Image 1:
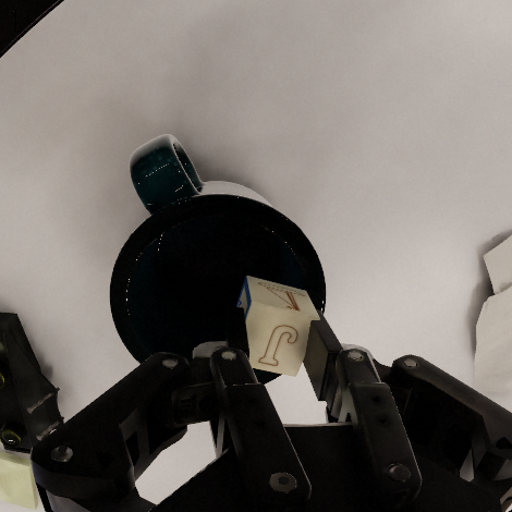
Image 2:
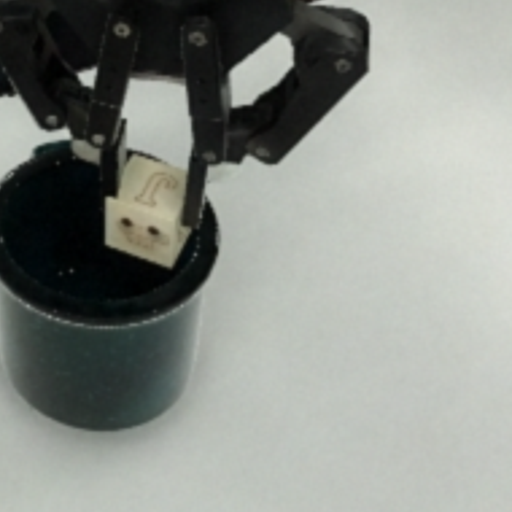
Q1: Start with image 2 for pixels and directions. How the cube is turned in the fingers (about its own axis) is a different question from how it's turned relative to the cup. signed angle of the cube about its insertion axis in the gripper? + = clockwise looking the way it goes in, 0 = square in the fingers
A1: +13°
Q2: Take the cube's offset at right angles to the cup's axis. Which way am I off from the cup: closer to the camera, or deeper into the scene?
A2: Closer to the camera.
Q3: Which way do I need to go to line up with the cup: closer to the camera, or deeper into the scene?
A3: Deeper into the scene.
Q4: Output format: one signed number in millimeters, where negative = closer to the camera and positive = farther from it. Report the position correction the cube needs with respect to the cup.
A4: 4.5
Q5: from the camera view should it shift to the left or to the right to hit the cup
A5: to the left
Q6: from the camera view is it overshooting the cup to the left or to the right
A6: to the right
